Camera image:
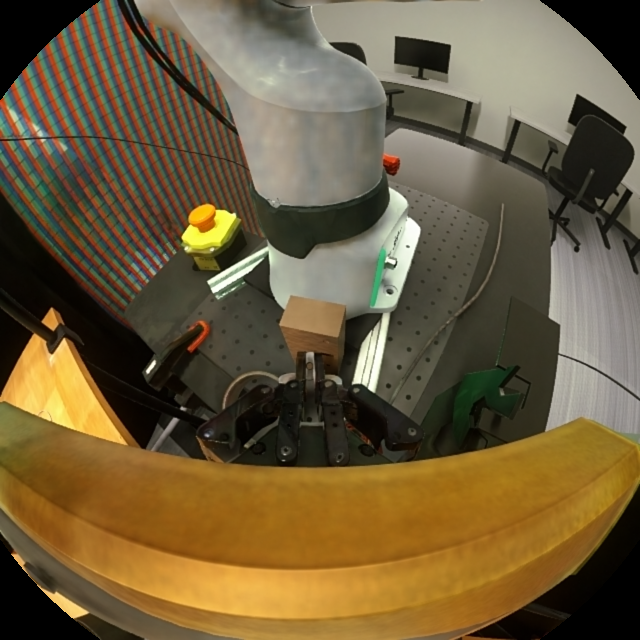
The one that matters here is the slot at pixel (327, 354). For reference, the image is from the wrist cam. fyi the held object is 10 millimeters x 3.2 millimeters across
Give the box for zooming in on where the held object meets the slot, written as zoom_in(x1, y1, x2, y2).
zoom_in(260, 300, 360, 400)
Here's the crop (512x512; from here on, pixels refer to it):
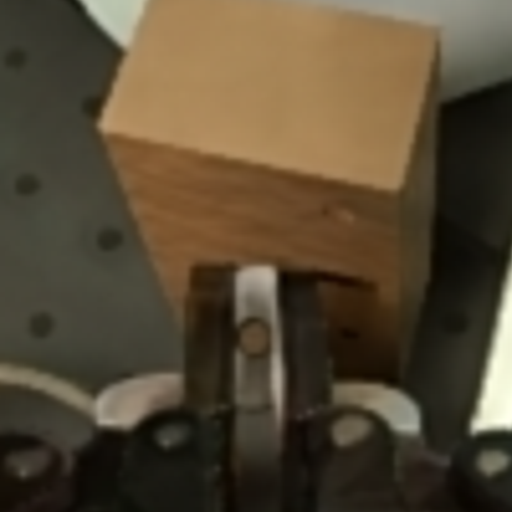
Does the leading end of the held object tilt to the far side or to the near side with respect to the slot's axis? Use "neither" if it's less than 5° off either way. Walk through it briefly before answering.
If it were straight, the held object would be seen about 69° from end-on
It's seen about 84° from end-on
Its rear end leans 84 - 69 = 15° to the far side, so its leading end points to the near side
Final answer: Near side
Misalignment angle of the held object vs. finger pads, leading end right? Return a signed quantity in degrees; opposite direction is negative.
+2
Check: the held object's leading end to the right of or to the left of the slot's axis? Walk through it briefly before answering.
Leading end at (257, 265), slot at (344, 280)
Gap along the axis ≈ 7.2 mm
Pushed straight in, it lands at (269, 226)
Its miss has a component of 86.8 px left
Scale that way ≈ 5.92 px/mm
Offset = 86.8 / 5.92 = 14.7 mm
Final answer: Left
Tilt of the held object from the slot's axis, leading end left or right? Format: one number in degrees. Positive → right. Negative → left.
-14
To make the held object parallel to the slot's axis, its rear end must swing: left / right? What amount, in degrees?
14° left
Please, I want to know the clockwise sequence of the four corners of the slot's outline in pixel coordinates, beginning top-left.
(310, 267), (377, 281), (377, 292), (311, 278)
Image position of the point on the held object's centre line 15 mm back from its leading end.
(254, 357)
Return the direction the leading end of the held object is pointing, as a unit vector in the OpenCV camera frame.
[0.03, -0.98, 0.22]
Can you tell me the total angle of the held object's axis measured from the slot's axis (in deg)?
21
